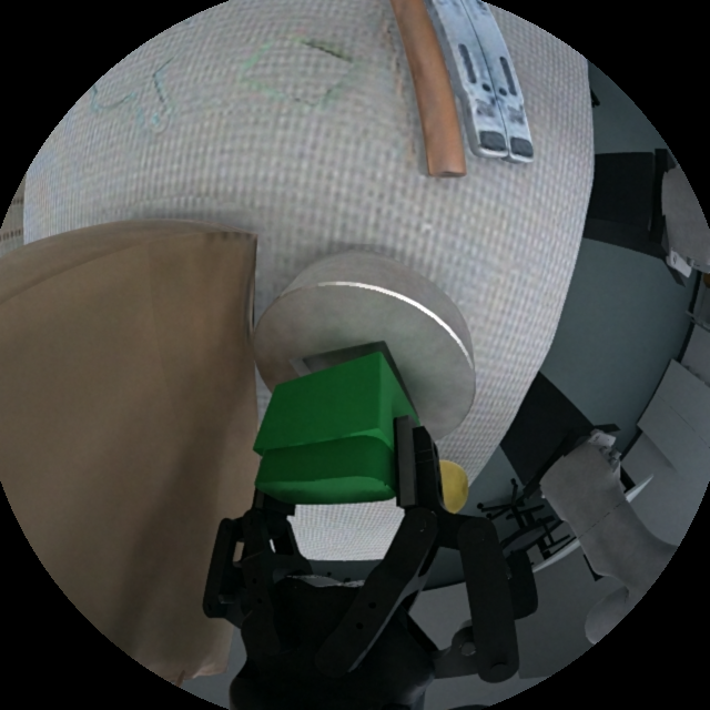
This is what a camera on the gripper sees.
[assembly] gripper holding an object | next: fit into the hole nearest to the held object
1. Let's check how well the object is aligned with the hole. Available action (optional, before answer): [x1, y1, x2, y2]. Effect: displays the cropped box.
[230, 270, 520, 560]
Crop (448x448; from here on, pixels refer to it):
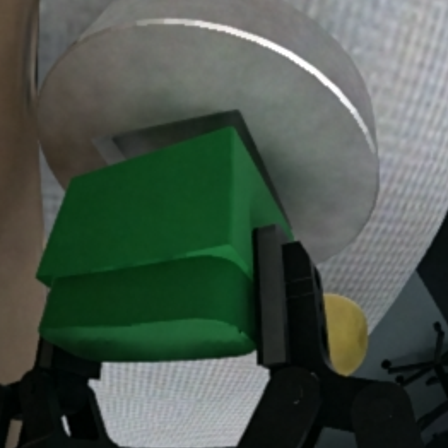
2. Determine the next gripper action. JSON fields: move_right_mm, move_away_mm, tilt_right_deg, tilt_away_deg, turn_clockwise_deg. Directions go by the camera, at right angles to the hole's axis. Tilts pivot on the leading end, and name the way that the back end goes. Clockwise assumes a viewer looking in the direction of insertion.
{"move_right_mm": -1.2, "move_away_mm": 3.5, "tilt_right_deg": -10, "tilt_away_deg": 4, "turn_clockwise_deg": 2}
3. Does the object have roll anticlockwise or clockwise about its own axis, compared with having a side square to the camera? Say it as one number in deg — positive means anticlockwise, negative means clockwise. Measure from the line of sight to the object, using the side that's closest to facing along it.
32
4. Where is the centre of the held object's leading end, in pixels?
(187, 212)
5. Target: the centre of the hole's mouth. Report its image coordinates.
(193, 186)
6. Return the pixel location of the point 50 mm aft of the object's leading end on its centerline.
(171, 344)
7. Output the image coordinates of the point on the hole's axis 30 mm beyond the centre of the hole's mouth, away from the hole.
(169, 250)
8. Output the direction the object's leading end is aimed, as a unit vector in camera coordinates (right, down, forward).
[0.08, -0.65, 0.75]
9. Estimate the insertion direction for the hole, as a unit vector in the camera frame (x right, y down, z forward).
[0.27, -0.64, 0.72]
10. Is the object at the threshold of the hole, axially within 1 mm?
no
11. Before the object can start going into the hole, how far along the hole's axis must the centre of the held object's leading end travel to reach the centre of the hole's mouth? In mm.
15 mm
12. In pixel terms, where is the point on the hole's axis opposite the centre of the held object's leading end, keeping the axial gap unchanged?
(182, 216)
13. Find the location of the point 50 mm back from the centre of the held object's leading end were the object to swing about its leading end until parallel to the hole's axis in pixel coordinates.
(140, 339)
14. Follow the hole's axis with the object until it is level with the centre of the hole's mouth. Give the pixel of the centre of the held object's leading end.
(198, 182)
